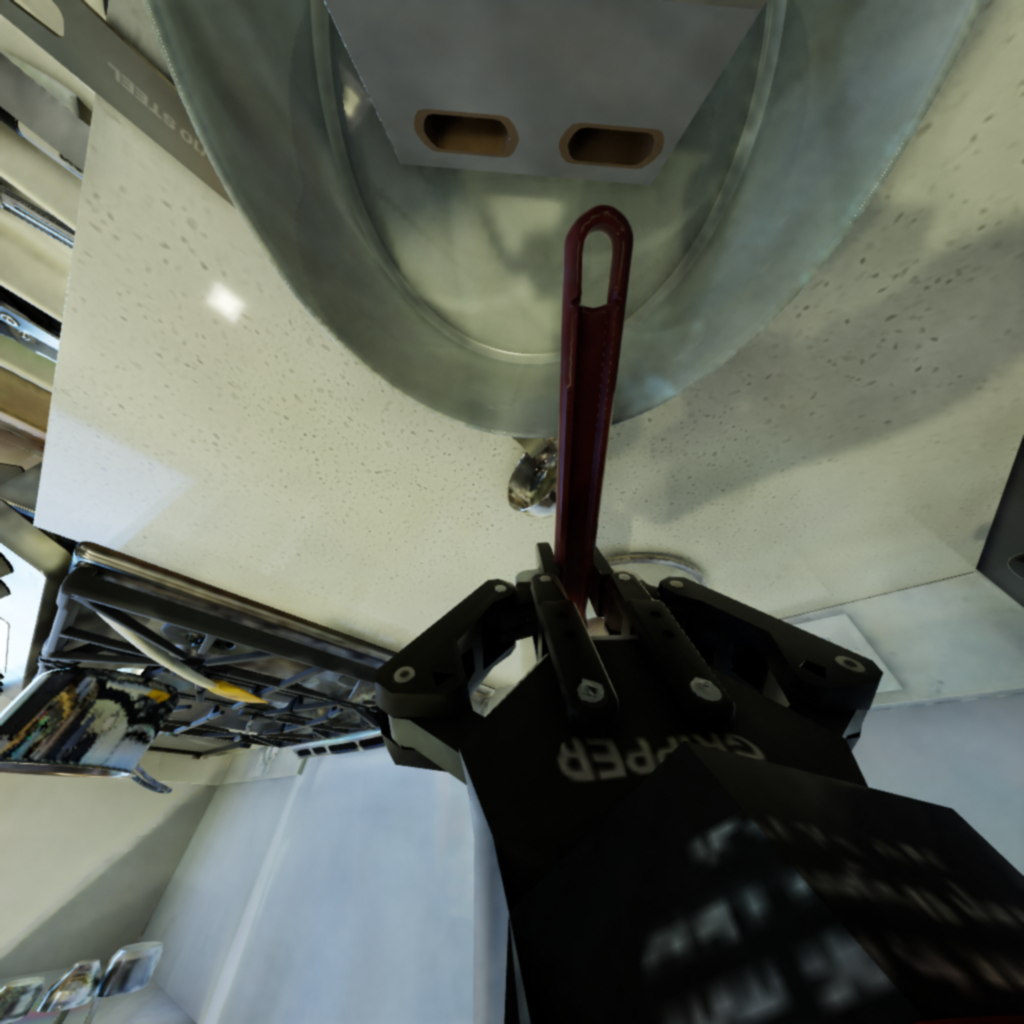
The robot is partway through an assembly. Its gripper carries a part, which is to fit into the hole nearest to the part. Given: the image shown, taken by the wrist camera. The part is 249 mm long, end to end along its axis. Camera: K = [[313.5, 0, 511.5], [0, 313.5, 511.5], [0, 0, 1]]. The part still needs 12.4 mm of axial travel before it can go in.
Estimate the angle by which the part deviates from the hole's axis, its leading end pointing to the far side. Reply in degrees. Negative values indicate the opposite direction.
-9.1
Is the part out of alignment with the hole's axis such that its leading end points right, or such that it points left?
Left
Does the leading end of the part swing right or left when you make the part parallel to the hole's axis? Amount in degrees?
Right, 3.7 degrees
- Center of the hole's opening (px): (610, 147)
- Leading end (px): (601, 205)
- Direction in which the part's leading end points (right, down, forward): [-0.03, -0.89, -0.46]
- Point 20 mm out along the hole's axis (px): (598, 238)
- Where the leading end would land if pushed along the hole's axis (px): (608, 147)
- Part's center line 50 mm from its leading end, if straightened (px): (577, 393)
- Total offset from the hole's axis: 0 mm
